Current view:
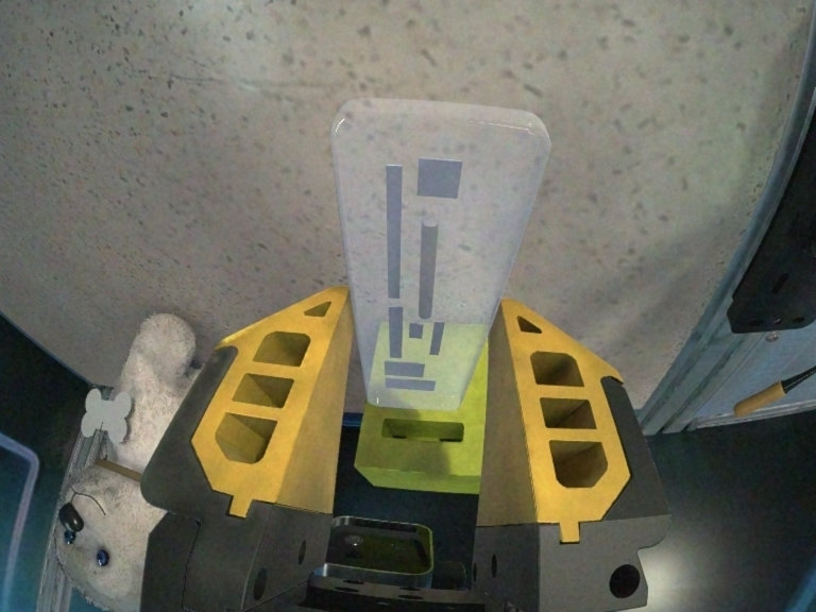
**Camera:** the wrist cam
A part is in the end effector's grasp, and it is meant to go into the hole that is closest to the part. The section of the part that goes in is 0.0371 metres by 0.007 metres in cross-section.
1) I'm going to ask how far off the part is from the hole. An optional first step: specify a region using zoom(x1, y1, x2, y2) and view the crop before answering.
zoom(170, 140, 550, 520)
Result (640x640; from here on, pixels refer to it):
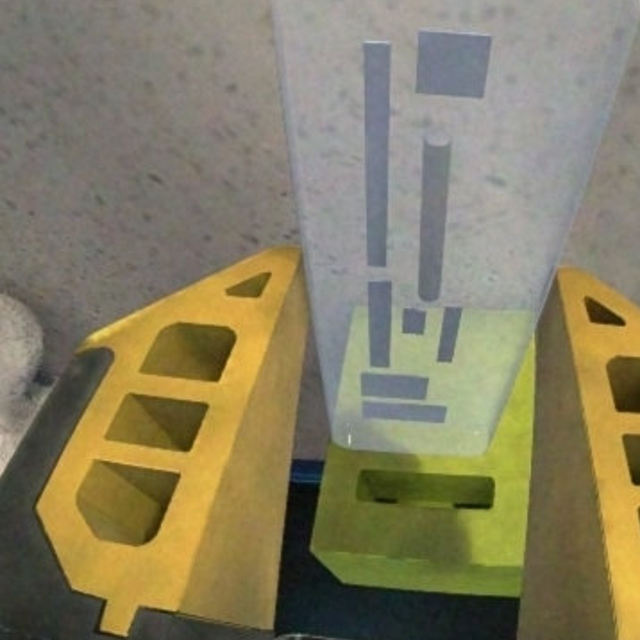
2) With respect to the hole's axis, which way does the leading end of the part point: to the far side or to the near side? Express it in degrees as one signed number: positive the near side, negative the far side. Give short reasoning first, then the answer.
Leading end at [410, 442]
50 mm back along its center line: [420, 339]
If it were straight, that would be at [379, 333]
The difference has a component of 15.2 px to the near side
At about 4.77 px/mm, that's 15.2 / 4.77 = 3.2 mm
Its back end leans asin(3.2 / 50) = 4° that way, so its leading end points to the far side
Final answer: -4
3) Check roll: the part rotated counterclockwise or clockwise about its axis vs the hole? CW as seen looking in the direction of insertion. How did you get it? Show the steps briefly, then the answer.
Across its leading end, its midline runs from [340, 436] to [480, 446]
Matched to the hole, that would run from [340, 433] to [479, 449]
So it's rolled about 3° counterclockwise
Final answer: counterclockwise
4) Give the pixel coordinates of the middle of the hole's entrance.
[424, 489]
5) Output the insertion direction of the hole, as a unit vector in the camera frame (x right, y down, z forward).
[0.12, 0.59, 0.80]
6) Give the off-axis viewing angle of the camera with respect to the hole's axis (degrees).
19
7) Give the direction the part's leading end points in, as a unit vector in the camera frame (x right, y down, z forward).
[-0.02, 0.57, 0.82]
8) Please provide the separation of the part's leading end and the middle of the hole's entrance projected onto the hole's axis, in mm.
36.7
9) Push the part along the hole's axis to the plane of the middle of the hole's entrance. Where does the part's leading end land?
[424, 490]
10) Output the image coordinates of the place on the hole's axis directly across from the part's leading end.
[411, 441]
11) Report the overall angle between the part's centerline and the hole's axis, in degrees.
8
